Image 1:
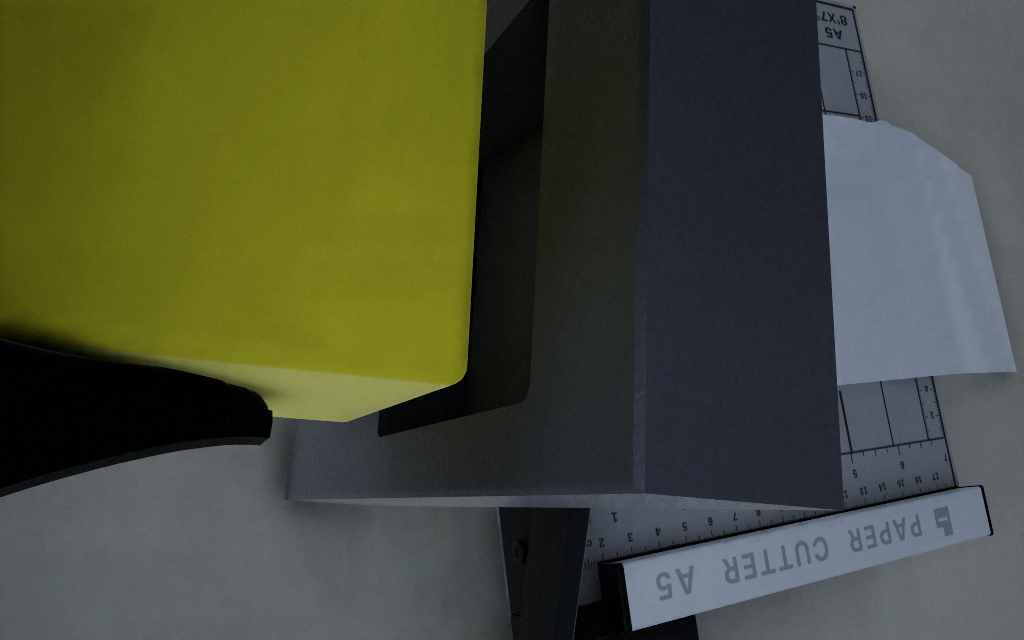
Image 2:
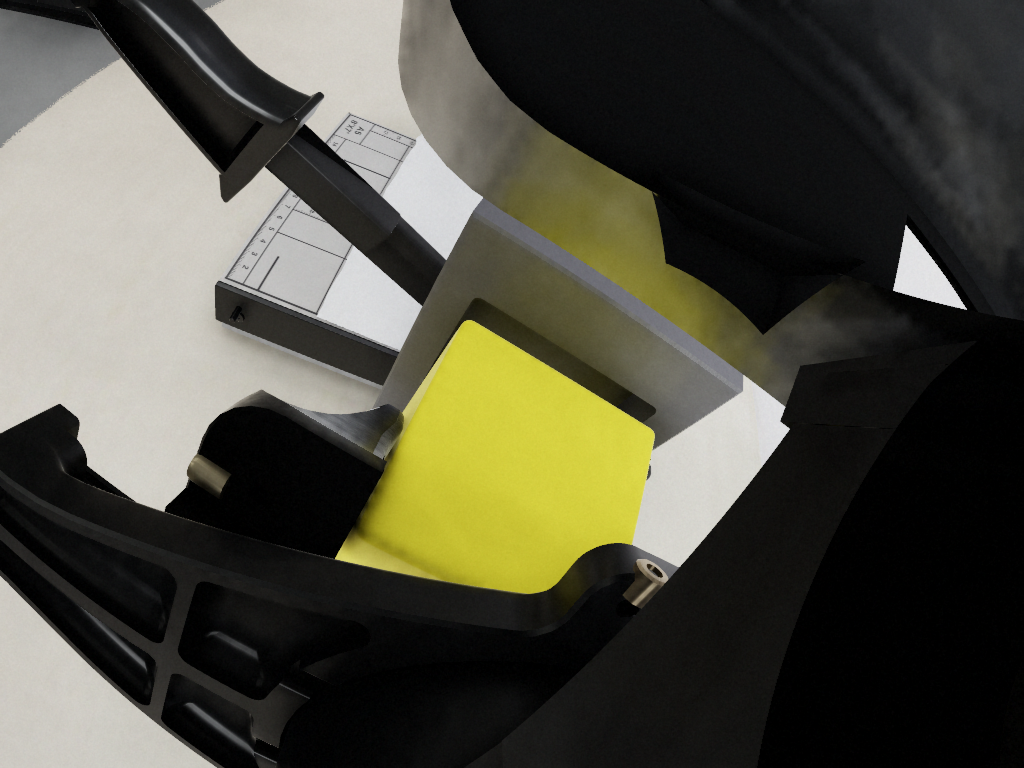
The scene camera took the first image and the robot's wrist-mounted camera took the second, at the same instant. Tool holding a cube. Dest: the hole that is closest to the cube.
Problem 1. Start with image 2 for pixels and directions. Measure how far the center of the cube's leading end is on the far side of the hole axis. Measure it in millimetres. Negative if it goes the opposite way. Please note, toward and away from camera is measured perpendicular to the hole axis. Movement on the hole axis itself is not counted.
-3.6
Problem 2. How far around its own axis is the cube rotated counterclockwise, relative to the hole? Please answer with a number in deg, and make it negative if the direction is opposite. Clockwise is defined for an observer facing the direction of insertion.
-1.2
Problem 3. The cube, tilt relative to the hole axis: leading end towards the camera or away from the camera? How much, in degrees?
3.1 degrees towards
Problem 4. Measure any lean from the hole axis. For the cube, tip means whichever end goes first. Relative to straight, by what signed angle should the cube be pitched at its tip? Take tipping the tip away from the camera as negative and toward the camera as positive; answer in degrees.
-3.1°
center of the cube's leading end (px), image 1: (412, 220)
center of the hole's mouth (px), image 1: (450, 240)
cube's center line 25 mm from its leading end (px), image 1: (249, 189)
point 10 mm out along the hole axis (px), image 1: (394, 227)
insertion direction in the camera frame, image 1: [0.89, 0.17, 0.43]
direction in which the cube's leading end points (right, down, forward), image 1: [0.91, 0.13, 0.39]
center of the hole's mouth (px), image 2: (521, 406)
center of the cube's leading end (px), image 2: (517, 419)
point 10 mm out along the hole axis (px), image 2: (511, 430)
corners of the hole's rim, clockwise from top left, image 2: (475, 294), (659, 410), (554, 483), (410, 401)
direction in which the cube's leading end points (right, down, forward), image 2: [0.31, -0.75, 0.58]
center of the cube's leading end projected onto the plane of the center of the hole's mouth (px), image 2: (525, 400)
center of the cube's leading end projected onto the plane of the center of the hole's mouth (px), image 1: (459, 230)
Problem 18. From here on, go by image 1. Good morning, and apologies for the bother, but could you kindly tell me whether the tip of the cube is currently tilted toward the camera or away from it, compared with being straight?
Toward
